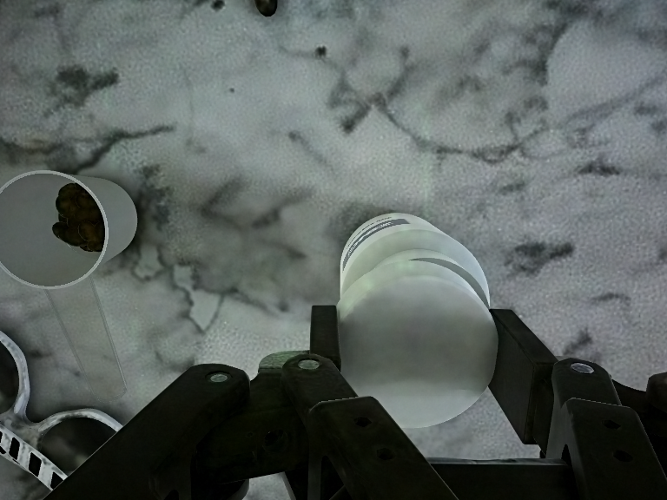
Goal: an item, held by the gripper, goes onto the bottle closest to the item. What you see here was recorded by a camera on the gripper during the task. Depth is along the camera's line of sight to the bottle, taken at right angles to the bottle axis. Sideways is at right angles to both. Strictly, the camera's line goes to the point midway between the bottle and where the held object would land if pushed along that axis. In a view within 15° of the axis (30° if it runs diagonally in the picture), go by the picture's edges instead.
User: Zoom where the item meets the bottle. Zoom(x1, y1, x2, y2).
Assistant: zoom(180, 140, 520, 480)
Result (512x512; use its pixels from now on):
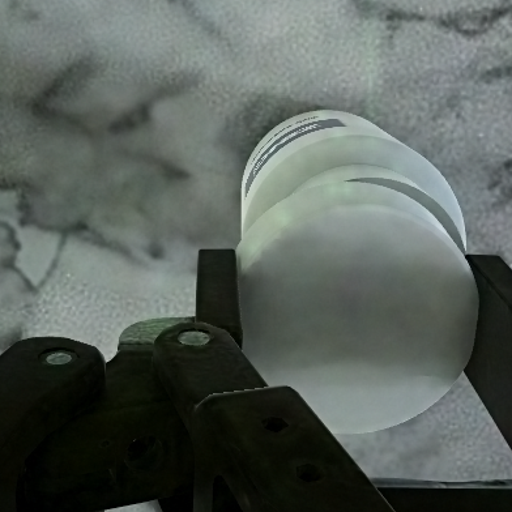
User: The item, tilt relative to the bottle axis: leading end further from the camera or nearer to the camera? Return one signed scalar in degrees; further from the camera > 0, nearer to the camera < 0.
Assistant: -8
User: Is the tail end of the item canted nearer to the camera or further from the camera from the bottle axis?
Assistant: Further
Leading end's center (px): (343, 294)
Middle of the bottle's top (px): (368, 274)
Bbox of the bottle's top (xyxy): [270, 177, 467, 367]
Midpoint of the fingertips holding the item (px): (342, 295)
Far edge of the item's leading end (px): (388, 388)
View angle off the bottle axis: 18 degrees
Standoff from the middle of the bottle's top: 8.1 mm
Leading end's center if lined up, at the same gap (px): (375, 286)
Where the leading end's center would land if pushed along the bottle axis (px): (338, 282)
